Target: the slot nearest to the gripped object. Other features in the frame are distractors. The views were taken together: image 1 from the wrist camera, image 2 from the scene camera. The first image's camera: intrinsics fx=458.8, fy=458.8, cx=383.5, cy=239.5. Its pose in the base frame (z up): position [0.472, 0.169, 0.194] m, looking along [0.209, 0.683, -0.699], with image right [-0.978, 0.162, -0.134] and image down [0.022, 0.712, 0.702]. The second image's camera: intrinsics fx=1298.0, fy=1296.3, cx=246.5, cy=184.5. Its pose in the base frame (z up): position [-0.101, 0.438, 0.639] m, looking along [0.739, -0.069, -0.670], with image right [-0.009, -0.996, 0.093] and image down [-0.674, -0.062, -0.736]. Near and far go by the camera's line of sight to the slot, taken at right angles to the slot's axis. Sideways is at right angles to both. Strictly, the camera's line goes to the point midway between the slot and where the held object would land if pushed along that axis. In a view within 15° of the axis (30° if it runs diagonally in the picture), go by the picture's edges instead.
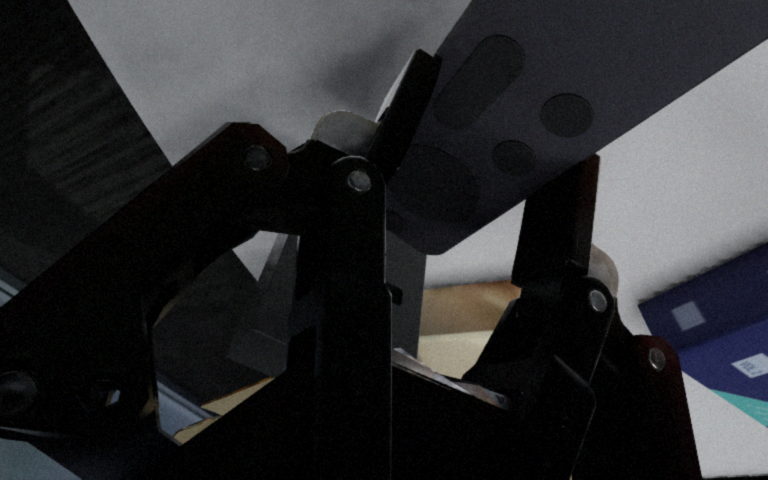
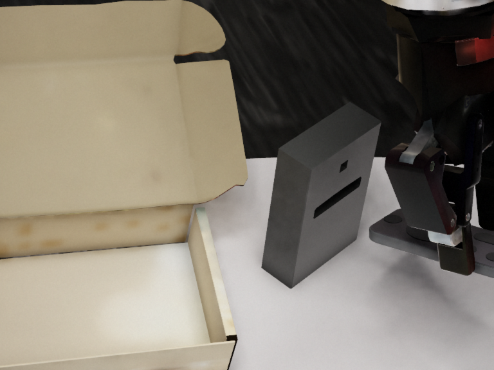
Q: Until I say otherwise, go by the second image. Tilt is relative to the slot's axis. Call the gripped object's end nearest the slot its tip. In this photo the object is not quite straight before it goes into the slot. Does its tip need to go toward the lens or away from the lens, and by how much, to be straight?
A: Toward the lens, 8°

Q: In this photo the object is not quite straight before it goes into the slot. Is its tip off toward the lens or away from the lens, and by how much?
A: Away from the lens, 8°

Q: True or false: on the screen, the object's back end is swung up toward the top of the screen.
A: True

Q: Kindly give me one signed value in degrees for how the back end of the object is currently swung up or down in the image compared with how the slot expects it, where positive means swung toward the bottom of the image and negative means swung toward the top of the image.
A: -15°

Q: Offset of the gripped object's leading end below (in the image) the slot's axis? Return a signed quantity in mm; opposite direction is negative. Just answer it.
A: -2.5

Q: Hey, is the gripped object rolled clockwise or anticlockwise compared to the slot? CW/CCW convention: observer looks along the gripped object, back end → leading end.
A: clockwise

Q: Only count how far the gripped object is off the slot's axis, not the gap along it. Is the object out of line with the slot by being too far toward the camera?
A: No

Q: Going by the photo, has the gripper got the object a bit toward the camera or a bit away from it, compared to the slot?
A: A bit away from the camera, 6.5 mm.

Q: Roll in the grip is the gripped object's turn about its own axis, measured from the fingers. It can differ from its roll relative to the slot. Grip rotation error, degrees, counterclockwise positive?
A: -11°

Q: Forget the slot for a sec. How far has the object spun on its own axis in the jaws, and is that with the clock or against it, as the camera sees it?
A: 11 degrees with the clock
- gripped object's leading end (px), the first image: x=389, y=222
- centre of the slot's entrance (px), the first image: x=357, y=275
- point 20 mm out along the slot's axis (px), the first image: x=382, y=252
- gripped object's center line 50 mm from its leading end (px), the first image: x=455, y=157
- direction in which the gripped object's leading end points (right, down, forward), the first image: [-0.40, 0.37, 0.84]
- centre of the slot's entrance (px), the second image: x=337, y=197
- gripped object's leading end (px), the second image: x=382, y=222
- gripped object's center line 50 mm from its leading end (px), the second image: x=450, y=241
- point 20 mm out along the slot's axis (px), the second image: x=361, y=212
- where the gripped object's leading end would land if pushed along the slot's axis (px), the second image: x=343, y=196
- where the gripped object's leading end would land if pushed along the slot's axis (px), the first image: x=347, y=264
